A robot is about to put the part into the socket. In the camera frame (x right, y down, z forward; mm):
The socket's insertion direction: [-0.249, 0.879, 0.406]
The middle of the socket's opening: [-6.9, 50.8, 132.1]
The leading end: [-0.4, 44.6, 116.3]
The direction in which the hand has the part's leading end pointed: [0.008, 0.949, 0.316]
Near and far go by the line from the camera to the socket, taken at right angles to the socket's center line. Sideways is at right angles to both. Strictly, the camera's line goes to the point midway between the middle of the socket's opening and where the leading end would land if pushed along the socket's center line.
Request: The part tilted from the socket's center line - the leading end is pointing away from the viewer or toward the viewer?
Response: Toward
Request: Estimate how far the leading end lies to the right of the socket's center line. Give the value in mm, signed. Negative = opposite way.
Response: 6
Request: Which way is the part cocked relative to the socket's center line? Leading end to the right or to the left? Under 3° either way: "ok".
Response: Right
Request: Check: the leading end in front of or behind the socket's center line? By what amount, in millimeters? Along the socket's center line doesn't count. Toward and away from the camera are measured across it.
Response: In front, 11 mm
